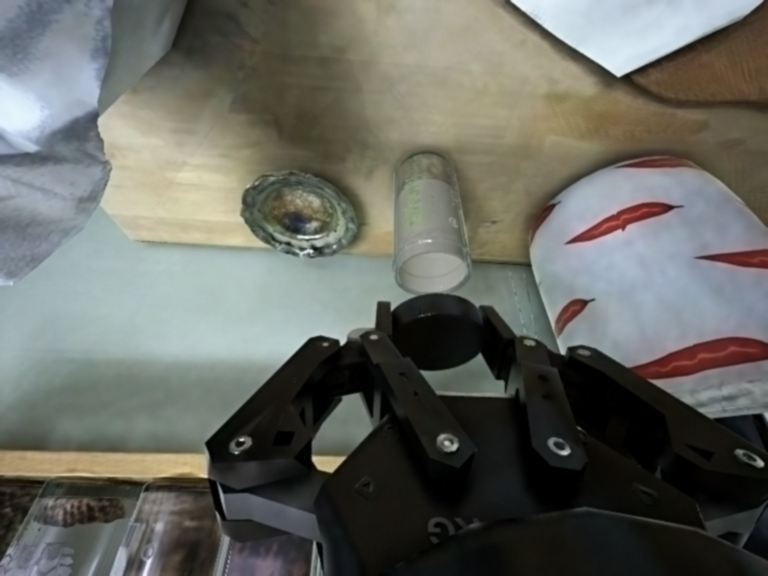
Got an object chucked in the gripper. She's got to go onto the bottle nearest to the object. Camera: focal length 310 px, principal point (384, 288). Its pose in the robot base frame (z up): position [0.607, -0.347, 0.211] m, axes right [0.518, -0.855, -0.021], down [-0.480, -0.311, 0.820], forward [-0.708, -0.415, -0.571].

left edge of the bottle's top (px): (394, 279)
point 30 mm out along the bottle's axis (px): (436, 320)
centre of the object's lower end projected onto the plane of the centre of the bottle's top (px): (429, 275)

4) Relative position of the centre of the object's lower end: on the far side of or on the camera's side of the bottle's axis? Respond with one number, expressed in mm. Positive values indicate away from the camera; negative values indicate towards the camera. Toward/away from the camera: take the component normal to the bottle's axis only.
-1.1

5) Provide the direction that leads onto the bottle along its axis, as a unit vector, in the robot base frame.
[0.00, 0.00, -1.00]
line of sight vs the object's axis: 52°

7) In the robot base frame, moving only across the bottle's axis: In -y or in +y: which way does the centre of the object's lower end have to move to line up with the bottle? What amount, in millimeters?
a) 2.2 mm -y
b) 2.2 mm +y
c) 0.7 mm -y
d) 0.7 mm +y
a

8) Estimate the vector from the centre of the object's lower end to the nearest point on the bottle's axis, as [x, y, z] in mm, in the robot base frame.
[0.4, -2.2, 0.0]
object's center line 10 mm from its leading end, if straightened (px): (434, 343)
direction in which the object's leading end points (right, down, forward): [0.01, -0.71, 0.71]
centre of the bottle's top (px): (432, 276)

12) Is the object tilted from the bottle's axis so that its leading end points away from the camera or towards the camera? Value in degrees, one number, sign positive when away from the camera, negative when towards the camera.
10

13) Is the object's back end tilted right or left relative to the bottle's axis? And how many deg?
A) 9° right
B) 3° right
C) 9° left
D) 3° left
B
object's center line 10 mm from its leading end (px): (435, 341)
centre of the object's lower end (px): (433, 325)
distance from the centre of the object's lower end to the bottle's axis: 2.2 mm
